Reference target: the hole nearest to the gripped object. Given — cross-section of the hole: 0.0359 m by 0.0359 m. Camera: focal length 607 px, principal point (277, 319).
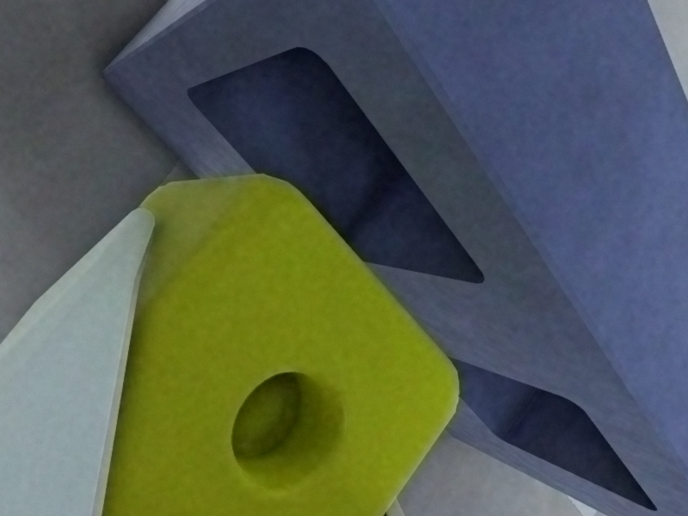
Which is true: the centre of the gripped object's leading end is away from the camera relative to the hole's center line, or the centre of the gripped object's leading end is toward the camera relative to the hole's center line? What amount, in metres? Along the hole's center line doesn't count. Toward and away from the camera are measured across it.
0.004 m toward
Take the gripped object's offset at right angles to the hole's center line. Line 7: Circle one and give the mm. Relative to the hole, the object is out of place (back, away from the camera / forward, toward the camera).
Forward, toward the camera, 4 mm
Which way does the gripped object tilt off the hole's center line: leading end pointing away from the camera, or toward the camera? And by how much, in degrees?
1.0° away
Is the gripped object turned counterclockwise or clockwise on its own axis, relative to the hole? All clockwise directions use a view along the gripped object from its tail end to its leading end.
counterclockwise
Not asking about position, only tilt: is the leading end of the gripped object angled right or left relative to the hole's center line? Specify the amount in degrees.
0.1° left
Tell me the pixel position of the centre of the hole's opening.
(323, 180)
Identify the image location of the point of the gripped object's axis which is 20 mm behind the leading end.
(205, 401)
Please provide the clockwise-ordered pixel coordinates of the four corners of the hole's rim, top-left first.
(181, 90), (310, 41), (492, 286), (330, 255)
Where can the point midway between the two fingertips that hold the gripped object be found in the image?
(208, 356)
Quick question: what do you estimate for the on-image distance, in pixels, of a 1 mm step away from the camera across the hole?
2.9
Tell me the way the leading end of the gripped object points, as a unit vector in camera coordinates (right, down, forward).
[0.61, -0.77, 0.17]
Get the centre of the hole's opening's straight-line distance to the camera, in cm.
8.2 cm
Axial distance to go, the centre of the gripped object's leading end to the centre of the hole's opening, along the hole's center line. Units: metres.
0.012 m
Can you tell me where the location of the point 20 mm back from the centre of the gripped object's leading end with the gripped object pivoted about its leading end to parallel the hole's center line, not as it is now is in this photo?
(204, 400)
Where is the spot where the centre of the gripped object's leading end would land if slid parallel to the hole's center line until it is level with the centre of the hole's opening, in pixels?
(365, 198)
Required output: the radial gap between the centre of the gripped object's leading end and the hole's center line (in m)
0.007
